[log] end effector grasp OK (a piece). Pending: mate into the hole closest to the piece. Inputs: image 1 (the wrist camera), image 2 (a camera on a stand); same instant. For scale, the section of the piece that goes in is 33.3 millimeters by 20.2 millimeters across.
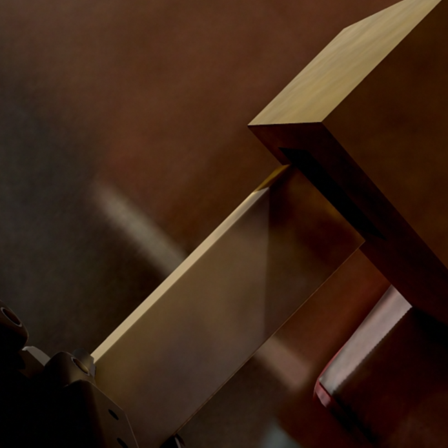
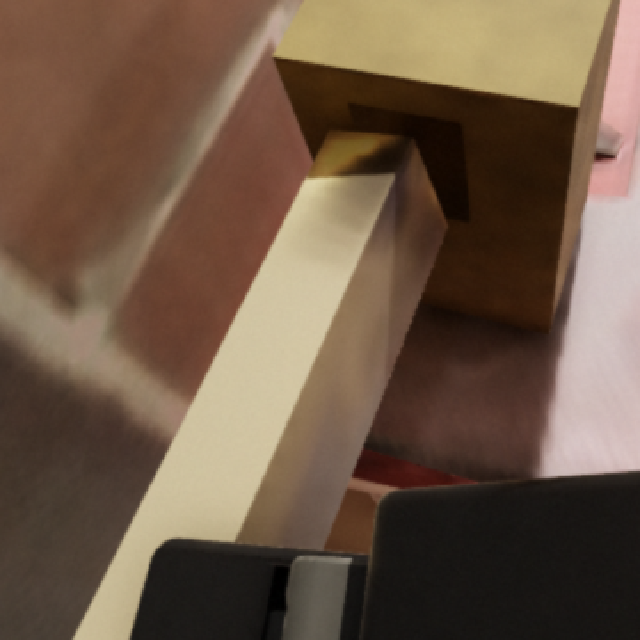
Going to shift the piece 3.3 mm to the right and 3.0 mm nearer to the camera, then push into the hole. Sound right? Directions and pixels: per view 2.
No. Turn the piece 10° clockwise, as seen from its tail end. Then make that move, and push it straight in.
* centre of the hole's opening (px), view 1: [329, 191]
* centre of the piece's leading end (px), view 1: [320, 200]
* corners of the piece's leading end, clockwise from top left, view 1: [279, 165], [293, 163], [367, 240], [343, 232]
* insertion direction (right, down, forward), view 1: [0.70, -0.71, 0.05]
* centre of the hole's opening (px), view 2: [413, 167]
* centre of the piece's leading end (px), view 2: [393, 179]
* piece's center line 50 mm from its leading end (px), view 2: [306, 374]
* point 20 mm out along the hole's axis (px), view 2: [383, 239]
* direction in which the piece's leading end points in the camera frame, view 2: [0.36, -0.83, 0.43]
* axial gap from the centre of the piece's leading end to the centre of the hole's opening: 3.4 mm
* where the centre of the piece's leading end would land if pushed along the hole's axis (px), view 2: [398, 168]
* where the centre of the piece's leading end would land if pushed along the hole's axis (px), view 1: [327, 193]
